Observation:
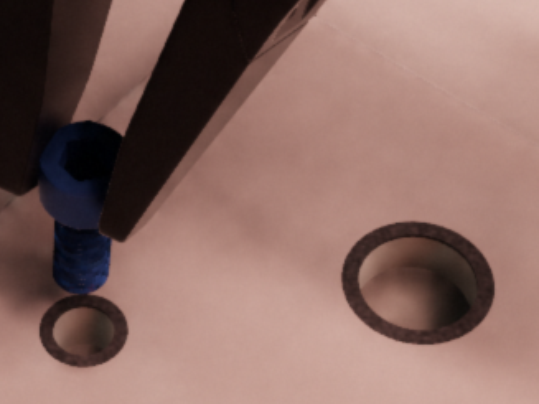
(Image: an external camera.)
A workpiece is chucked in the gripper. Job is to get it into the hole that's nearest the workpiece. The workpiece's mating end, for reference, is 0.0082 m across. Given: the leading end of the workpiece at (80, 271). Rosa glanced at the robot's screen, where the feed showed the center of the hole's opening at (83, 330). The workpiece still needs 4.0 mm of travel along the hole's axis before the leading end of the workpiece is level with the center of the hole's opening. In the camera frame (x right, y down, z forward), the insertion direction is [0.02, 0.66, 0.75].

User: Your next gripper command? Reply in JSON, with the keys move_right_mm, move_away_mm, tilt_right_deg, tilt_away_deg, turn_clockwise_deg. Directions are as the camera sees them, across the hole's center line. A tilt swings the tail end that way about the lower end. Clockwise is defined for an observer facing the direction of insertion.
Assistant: {"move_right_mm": 0.1, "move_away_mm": -7.4, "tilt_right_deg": -3, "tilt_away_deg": 3, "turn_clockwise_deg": 0}
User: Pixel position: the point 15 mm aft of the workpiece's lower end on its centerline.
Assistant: (83, 211)
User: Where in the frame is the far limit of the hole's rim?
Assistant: (82, 304)
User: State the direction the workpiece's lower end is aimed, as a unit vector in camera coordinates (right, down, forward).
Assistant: [-0.02, 0.62, 0.79]
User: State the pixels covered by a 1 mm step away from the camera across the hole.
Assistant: 5.8
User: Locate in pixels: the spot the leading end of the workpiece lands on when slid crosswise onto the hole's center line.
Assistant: (83, 313)
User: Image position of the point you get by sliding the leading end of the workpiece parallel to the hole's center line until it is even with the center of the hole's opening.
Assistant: (81, 287)
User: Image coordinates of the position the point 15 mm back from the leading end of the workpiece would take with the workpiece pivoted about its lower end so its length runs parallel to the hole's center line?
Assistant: (79, 207)
